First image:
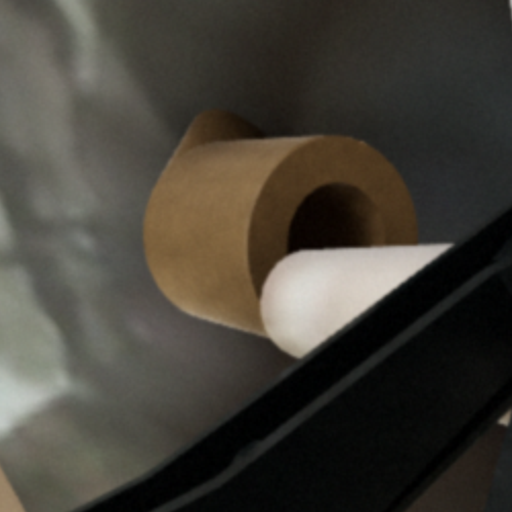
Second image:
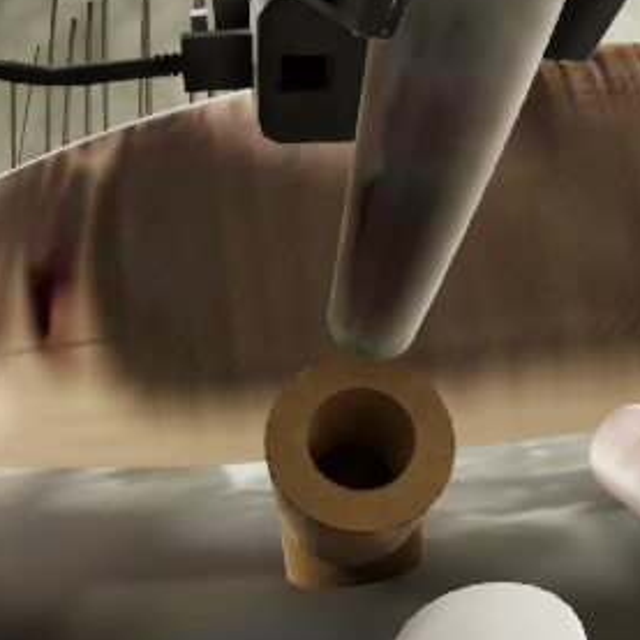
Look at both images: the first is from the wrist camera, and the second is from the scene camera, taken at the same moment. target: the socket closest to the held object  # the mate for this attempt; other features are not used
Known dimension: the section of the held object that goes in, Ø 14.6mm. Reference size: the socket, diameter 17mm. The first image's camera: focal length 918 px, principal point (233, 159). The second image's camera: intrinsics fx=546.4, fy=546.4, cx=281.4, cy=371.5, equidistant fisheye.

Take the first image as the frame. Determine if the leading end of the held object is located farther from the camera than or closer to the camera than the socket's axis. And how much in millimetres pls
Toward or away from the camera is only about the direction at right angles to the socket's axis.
Closer, 11.0 mm
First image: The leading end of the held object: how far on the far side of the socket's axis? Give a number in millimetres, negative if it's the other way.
-11.0
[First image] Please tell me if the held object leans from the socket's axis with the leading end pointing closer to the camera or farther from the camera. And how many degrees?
Farther, 7°
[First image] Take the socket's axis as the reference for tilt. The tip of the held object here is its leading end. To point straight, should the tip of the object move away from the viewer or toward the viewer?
toward
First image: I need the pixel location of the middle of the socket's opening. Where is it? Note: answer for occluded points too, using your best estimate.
(337, 243)
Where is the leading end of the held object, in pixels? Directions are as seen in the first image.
(305, 303)
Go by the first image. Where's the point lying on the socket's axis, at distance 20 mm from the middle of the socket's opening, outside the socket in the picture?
(438, 254)
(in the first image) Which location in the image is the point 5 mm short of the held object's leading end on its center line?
(326, 306)
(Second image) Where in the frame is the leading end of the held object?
(370, 326)
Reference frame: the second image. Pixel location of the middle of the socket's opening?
(361, 437)
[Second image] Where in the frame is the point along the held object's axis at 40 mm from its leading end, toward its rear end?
(442, 87)
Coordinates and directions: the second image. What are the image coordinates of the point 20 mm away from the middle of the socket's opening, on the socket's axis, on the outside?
(374, 375)
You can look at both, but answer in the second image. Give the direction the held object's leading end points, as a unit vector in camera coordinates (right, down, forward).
[-0.07, 0.53, 0.84]
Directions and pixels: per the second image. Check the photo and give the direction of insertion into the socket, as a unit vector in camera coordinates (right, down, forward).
[0.05, 0.48, 0.87]
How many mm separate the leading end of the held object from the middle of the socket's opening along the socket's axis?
9.8 mm
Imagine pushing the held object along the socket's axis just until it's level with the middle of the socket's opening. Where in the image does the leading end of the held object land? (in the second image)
(364, 359)
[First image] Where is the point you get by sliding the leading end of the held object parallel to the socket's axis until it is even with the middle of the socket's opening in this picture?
(263, 294)
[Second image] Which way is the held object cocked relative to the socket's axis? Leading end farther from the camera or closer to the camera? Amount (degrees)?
Closer, 5°
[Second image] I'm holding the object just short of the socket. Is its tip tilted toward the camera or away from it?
Toward the camera.
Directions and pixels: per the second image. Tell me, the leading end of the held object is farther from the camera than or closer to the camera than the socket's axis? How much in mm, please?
Farther, 13.7 mm
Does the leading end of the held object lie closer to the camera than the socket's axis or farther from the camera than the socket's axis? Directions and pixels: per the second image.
Farther
